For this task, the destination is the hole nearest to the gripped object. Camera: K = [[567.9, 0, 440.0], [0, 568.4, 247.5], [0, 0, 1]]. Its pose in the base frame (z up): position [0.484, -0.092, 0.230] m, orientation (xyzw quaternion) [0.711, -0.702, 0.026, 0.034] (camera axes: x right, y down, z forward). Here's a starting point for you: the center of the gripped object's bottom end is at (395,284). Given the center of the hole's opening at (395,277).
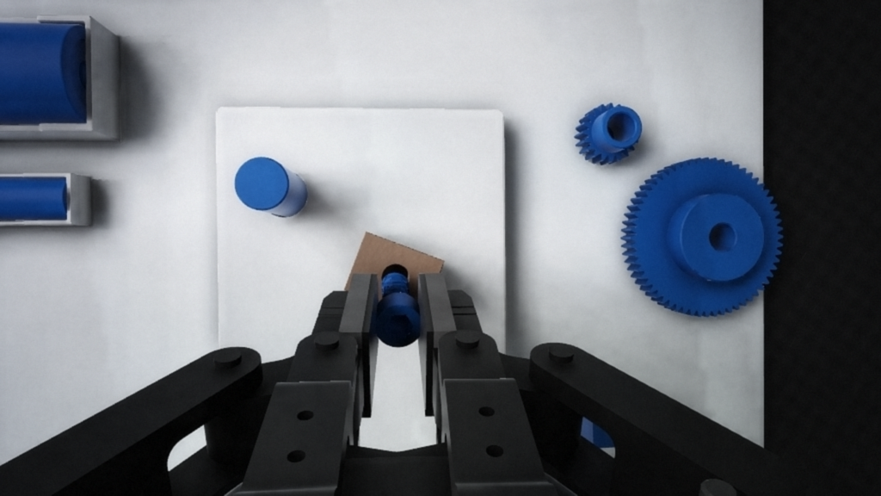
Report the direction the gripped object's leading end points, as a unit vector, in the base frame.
[0.33, 0.03, -0.94]

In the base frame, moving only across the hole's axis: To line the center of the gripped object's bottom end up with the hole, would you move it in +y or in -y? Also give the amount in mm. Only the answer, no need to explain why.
-y, 0.2 mm

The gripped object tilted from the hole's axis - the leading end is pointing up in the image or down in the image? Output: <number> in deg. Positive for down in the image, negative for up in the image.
-19

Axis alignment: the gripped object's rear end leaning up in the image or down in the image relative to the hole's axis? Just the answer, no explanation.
down

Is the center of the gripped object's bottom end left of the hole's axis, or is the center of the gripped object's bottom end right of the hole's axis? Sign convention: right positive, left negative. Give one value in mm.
-0.2

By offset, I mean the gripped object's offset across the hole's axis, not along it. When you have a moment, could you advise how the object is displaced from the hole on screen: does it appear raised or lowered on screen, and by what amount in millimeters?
Lowered, 1.7 mm

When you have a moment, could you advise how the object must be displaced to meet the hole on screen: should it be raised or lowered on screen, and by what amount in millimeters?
Raised, 1.7 mm

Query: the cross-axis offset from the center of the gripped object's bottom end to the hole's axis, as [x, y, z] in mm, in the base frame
[1.7, -0.2, 0.0]

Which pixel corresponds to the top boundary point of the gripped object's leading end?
(395,271)

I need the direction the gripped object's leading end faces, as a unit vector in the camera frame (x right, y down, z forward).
[-0.11, -0.34, 0.93]

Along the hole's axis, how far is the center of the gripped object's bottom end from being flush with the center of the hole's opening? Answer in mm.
Hard to tell when looking along the axis: roughly 0 to 9 mm. A side view would settle it.

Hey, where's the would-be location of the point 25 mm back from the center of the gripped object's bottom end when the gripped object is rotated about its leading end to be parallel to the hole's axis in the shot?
(395,291)

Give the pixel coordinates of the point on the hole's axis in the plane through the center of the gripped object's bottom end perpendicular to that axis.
(395,278)

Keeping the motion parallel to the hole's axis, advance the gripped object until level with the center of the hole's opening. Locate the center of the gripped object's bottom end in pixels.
(395,283)
